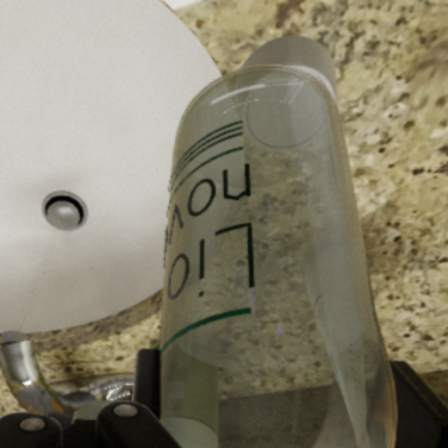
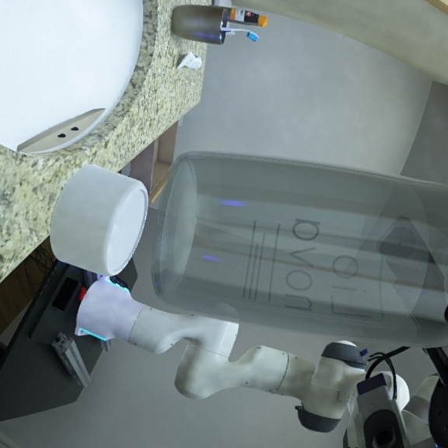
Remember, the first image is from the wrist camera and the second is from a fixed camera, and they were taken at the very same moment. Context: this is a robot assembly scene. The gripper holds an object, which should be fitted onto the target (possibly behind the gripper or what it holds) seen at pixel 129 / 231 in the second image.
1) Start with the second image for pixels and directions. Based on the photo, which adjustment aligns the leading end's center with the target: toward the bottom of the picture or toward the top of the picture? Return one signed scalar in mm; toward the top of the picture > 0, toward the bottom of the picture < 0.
-6.2
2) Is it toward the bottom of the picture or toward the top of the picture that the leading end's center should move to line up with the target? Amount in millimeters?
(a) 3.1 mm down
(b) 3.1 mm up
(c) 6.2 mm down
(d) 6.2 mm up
c
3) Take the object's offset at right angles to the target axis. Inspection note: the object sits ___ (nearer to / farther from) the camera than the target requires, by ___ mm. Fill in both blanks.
Farther from, 10.2 mm
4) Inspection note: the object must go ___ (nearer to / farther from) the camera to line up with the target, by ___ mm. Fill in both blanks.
Nearer to, 10.2 mm
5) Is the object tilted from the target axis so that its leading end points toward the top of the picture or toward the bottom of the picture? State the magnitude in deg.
9 deg down
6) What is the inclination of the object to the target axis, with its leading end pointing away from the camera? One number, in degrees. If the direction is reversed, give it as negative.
5
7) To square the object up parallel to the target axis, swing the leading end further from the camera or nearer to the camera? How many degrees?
5 deg nearer
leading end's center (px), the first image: (255, 134)
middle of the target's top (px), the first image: (287, 111)
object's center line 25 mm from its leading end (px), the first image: (257, 185)
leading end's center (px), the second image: (175, 227)
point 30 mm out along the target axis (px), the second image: (216, 260)
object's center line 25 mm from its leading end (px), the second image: (245, 238)
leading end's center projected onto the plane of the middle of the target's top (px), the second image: (143, 217)
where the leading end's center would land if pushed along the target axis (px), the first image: (253, 116)
